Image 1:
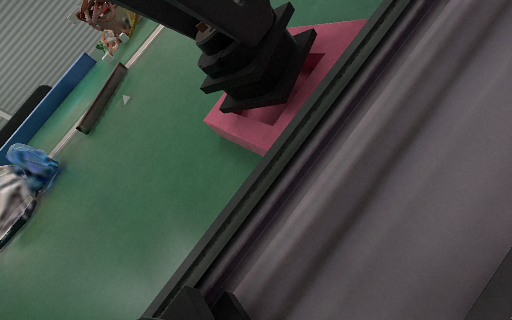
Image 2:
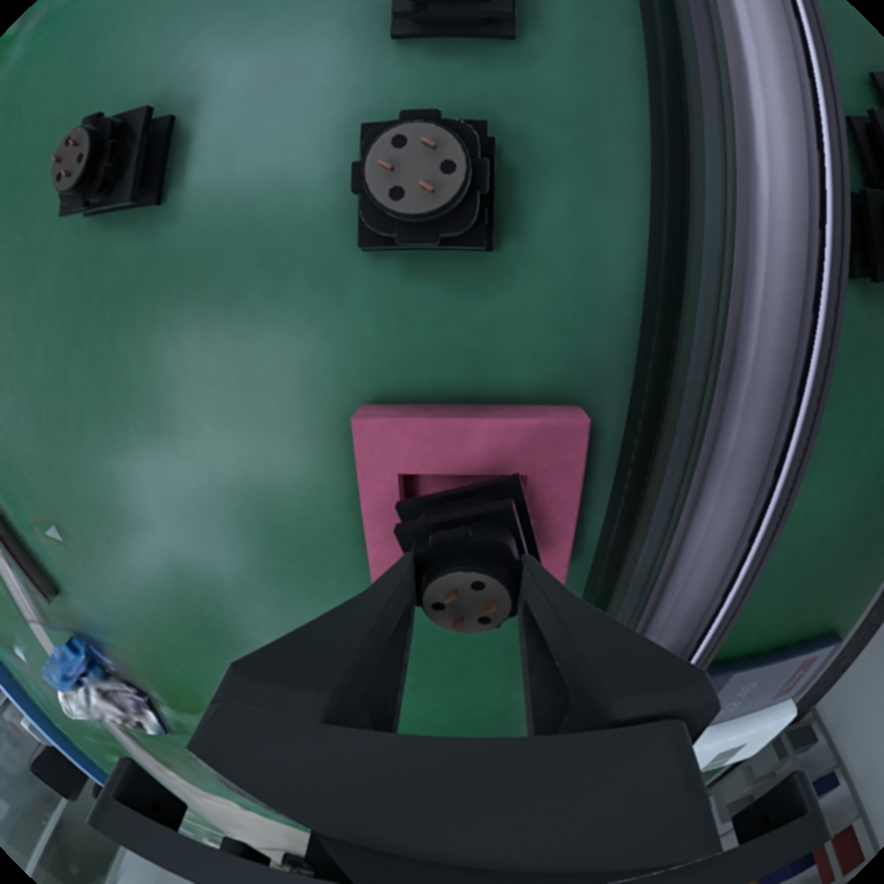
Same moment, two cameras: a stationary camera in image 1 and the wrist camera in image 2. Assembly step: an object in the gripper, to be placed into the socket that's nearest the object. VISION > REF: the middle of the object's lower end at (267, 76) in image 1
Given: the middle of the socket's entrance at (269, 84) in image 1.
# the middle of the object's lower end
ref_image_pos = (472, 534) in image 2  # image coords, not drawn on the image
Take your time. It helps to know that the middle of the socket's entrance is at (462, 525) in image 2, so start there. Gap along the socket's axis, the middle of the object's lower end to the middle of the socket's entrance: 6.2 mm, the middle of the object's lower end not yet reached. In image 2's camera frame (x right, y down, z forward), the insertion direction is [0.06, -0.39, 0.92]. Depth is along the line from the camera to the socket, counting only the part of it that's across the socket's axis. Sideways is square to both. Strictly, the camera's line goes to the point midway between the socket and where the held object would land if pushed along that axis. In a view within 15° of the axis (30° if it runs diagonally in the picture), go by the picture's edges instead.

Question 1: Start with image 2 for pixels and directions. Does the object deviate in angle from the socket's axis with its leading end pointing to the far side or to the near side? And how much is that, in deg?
near side, 1°
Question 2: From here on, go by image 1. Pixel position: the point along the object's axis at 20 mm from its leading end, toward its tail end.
(241, 46)
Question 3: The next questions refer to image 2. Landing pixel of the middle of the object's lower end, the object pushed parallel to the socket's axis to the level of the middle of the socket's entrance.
(472, 525)
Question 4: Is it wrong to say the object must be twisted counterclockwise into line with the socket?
Yes
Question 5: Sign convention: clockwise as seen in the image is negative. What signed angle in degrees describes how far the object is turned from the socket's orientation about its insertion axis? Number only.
17
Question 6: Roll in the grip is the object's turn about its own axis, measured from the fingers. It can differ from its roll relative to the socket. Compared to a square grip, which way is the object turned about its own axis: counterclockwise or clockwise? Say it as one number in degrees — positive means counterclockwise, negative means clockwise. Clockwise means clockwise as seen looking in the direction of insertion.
18
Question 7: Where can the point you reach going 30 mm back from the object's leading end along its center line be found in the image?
(468, 592)
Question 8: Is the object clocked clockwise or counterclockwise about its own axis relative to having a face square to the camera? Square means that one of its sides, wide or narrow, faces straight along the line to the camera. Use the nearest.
counterclockwise
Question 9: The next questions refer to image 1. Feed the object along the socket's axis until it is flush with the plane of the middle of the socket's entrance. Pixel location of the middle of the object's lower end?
(274, 85)
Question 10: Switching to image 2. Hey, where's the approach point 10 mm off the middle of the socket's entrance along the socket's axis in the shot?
(461, 541)
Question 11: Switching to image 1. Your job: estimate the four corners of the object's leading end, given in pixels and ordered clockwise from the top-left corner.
(253, 57), (317, 33), (286, 103), (223, 114)
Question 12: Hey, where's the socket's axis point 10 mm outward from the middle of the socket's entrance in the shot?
(258, 71)
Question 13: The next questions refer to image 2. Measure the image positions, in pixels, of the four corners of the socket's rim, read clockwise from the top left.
(397, 473), (527, 474), (518, 569), (405, 567)
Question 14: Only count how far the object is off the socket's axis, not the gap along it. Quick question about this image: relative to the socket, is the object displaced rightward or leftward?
It's displaced rightward.
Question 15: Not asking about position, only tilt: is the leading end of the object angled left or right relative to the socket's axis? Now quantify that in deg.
right, 2°
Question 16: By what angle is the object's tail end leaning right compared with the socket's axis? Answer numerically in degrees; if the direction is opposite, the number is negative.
-2
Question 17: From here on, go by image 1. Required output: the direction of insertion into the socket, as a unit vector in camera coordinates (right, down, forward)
[0.59, 0.51, 0.62]
